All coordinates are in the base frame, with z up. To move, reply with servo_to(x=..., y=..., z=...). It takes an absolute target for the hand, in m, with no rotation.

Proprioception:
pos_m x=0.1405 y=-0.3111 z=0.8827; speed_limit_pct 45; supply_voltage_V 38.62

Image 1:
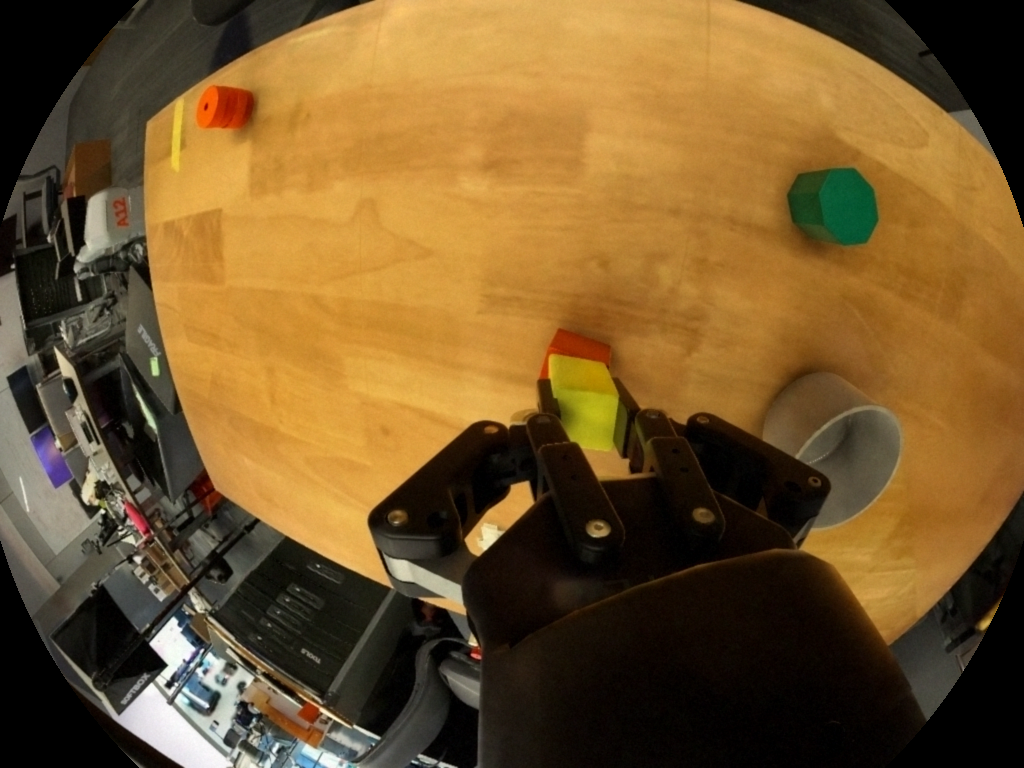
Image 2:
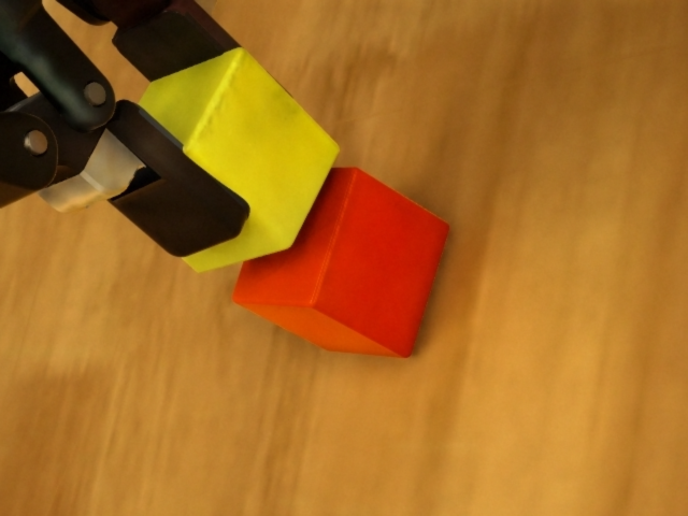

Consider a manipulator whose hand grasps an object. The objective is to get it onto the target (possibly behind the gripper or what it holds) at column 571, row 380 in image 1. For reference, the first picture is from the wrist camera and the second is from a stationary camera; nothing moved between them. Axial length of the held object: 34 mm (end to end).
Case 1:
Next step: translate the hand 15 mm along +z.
servo_to(x=0.1405, y=-0.3111, z=0.8977)
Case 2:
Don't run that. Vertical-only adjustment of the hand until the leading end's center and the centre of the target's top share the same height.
servo_to(x=0.1405, y=-0.3111, z=0.8764)
